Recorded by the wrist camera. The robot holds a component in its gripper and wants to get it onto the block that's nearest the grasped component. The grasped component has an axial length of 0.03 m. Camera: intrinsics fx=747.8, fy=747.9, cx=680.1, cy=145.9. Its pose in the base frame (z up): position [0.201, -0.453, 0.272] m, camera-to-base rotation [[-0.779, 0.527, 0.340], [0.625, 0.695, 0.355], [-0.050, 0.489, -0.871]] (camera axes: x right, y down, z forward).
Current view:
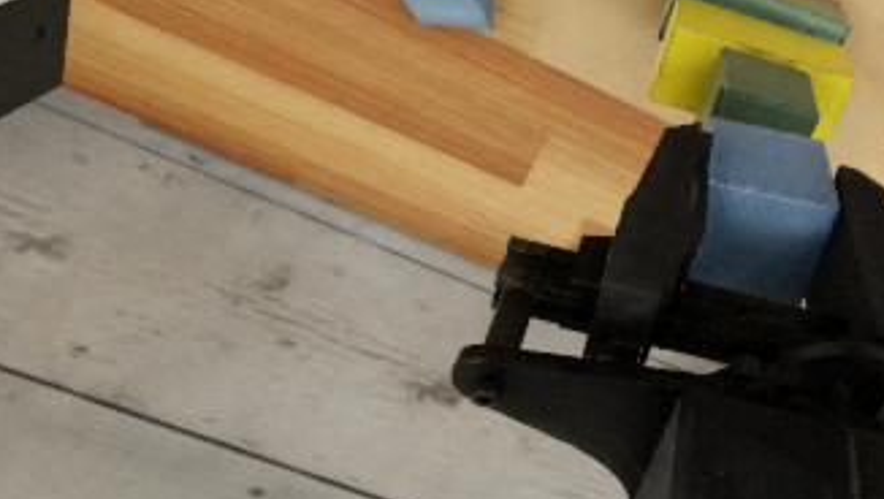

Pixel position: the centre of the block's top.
(753, 145)
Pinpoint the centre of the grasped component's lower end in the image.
(752, 176)
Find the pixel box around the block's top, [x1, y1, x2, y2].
[688, 84, 822, 200]
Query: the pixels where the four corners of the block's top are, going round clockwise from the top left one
(721, 84), (822, 115), (783, 200), (688, 172)
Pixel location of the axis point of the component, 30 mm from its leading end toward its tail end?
(756, 247)
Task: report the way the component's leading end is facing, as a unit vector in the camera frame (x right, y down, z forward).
[0.06, -0.48, 0.88]
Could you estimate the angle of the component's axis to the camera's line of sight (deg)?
30.8°
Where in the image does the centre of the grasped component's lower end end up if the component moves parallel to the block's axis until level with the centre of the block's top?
(749, 132)
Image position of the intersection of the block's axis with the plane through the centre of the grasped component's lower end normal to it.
(757, 189)
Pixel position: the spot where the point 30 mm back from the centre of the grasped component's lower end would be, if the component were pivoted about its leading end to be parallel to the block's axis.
(757, 248)
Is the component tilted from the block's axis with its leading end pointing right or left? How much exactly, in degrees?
Right, 0.2°
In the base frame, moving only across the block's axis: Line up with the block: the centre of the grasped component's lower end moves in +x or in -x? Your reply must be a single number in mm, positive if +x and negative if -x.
+1.5
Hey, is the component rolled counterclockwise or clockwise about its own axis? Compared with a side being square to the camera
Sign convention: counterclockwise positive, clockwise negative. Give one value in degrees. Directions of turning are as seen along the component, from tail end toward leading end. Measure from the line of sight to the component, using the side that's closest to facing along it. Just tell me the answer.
-17.6
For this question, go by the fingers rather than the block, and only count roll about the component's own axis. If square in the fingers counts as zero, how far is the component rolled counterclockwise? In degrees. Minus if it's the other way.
+2.5
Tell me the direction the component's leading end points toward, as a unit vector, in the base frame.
[0.00, 0.01, -1.00]
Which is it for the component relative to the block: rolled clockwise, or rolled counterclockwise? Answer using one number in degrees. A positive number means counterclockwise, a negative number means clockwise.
+5.1
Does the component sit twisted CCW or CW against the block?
It sits twisted 5.1° CCW.
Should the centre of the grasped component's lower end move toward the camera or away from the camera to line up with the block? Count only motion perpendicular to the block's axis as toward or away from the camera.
Away
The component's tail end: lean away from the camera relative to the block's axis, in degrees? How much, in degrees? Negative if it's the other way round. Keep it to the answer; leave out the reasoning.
-0.8
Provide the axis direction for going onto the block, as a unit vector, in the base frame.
[0.00, 0.00, -1.00]
